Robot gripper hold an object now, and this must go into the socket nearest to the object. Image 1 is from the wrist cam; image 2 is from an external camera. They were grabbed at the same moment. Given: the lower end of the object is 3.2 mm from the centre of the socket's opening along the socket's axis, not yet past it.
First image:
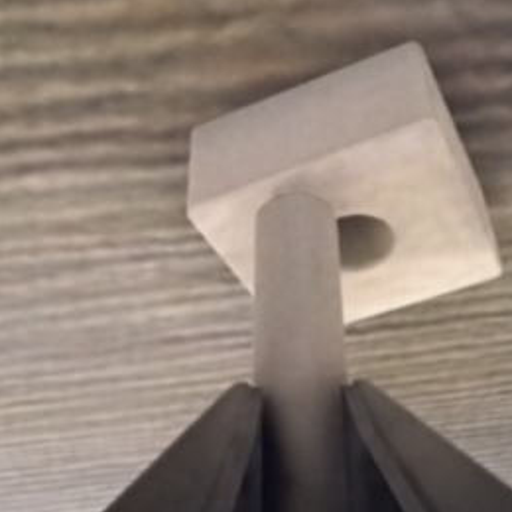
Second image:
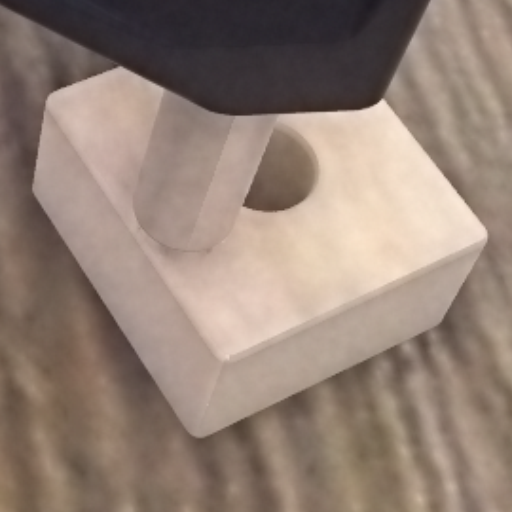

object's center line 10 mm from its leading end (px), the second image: (206, 142)
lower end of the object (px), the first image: (295, 218)
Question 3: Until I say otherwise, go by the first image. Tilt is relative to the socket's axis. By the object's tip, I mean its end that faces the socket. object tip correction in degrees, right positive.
-2
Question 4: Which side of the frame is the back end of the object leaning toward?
Left
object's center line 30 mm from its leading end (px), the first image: (300, 476)
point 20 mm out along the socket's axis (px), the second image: (314, 15)
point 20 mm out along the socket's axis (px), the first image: (372, 390)
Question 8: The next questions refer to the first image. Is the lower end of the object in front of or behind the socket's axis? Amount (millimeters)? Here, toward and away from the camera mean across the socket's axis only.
in front, 9.1 mm
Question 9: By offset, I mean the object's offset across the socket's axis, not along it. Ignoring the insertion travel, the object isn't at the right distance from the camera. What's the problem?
It's too close to the camera.
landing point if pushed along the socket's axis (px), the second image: (177, 230)
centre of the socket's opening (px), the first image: (354, 246)
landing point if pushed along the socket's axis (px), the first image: (294, 197)
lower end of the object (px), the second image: (183, 209)
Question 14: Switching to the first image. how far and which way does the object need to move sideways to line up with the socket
6.3 mm right
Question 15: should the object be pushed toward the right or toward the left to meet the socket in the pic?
toward the right
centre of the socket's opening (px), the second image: (263, 161)
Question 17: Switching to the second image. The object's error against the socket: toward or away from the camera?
Toward
